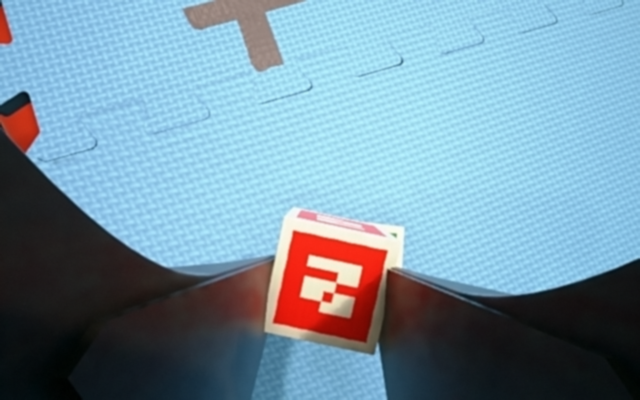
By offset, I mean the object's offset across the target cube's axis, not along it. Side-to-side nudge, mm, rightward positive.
20 mm
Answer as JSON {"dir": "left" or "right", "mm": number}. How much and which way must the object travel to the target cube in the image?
{"dir": "right", "mm": 20}
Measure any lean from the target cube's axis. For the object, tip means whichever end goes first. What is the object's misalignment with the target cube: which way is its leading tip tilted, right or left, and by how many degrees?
Right, 9 degrees
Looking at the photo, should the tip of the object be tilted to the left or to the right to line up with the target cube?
To the left.
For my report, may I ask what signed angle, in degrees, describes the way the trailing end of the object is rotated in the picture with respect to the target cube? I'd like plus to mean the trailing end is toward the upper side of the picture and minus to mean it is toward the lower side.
-13°
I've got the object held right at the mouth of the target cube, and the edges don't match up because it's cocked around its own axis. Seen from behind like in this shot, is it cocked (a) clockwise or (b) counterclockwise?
a
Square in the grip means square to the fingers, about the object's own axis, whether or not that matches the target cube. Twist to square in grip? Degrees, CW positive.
-8°
